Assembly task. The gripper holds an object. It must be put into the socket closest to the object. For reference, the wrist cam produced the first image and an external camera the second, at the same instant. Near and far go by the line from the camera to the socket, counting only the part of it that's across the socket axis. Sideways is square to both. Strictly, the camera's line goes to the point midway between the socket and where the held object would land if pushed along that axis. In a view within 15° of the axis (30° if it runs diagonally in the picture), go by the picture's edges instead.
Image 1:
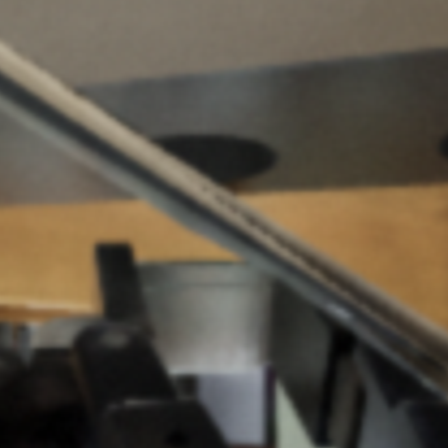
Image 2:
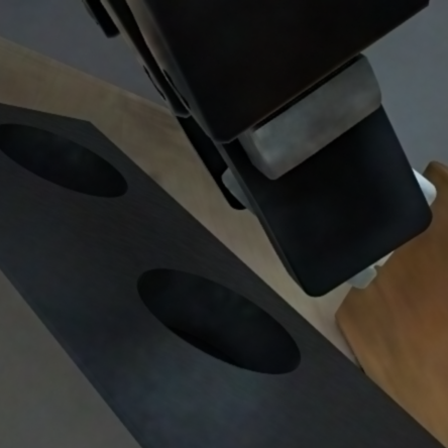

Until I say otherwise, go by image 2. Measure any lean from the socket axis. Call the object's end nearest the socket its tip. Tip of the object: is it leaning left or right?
Left.
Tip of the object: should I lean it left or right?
Right.
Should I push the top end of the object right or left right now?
Left
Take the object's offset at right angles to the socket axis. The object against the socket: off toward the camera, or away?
away
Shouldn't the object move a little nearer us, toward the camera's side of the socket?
Yes
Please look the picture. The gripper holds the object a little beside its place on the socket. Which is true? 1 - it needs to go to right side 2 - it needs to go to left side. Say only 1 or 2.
2
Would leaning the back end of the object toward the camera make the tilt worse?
No
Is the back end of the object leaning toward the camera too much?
No
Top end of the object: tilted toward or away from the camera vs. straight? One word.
away
